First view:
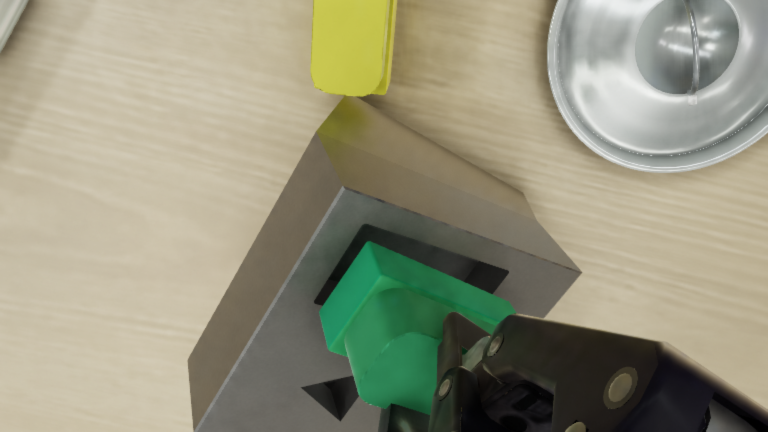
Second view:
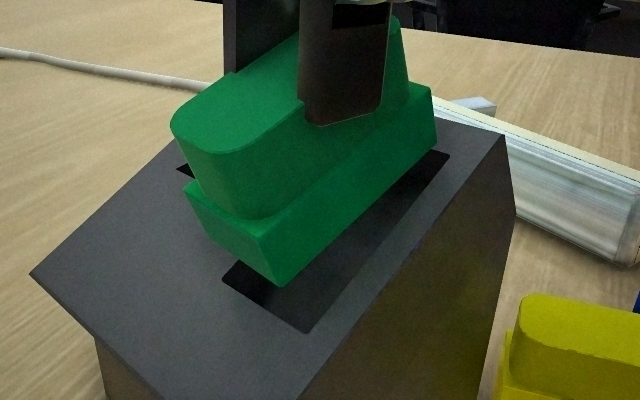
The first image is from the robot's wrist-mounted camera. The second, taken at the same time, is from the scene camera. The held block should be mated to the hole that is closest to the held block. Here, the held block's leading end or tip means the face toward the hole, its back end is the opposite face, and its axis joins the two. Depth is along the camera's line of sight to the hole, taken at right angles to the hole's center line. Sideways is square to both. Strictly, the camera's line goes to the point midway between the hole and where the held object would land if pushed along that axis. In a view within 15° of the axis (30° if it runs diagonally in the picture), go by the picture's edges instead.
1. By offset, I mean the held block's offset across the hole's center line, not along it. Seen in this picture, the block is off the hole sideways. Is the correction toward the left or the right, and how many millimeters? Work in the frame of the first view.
Toward the right, 2.8 mm
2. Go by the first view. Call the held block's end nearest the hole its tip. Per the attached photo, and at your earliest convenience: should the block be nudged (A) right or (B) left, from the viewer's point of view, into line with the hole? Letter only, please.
A
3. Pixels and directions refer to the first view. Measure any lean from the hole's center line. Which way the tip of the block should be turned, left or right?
It should be turned to the left.
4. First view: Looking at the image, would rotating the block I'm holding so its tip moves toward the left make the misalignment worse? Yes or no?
No
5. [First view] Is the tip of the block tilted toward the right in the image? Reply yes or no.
yes
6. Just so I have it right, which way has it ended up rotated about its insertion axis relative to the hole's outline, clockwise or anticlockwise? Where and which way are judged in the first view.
Clockwise
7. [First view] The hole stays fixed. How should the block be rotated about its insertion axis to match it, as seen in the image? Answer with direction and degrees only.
counterclockwise 3 degrees
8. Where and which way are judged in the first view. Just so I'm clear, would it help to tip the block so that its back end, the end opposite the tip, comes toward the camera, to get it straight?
No
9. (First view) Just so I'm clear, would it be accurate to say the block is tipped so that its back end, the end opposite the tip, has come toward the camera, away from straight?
Yes
